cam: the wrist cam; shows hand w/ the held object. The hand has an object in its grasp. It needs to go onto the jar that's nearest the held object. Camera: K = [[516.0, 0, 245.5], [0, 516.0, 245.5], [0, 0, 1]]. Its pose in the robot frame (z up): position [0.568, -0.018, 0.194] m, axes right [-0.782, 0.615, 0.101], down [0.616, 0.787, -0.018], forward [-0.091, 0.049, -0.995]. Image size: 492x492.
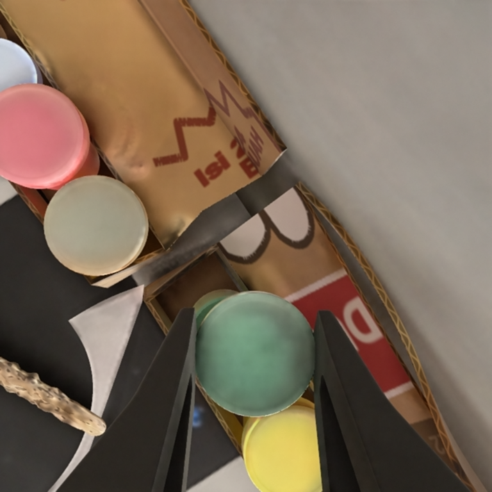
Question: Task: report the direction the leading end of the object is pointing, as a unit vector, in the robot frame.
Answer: [-0.04, 0.07, -1.00]
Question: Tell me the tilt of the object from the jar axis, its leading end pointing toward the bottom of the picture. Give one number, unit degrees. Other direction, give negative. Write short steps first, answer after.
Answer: Leading end at [253, 349]
10 mm back along its center line: [255, 355]
If it were straight, that would be at [258, 356]
The difference has a component of 1.4 px toward the top of the picture
At about 4.12 px/mm, that's 1.4 / 4.12 = 0.3 mm
Its rear end leans asin(0.3 / 10) = 2° that way, so its leading end points toward the bottom of the picture
=> 2
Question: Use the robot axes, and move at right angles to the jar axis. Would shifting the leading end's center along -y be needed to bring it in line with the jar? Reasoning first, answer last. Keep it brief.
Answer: Move right ≈ -4.8 mm, along [-0.79, 0.62, 0.00]
Move toward the bottom of the picture ≈ 0.7 mm, along [0.62, 0.79, 0.00]
y: -4.8 × 0.62 + 0.7 × 0.79 = -2.4 mm
=> yes
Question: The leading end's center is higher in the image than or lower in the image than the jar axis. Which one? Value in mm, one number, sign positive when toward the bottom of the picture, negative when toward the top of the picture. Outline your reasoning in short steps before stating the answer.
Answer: Leading end at [253, 349], jar at [228, 336]
Gap along the axis ≈ 25.9 mm
Pushed straight on, it lands at [244, 334]
Its miss has a component of 2.3 px toward the top of the picture
Scale that way ≈ 3.21 px/mm
Offset = 2.3 / 3.21 = 0.7 mm
=> -0.7
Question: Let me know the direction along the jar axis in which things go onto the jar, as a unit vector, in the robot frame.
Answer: [0.00, 0.00, -1.00]
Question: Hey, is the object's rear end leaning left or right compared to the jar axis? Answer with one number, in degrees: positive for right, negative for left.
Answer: -4
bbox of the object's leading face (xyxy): [195, 291, 311, 407]
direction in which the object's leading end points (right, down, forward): [-0.03, 0.05, 1.00]
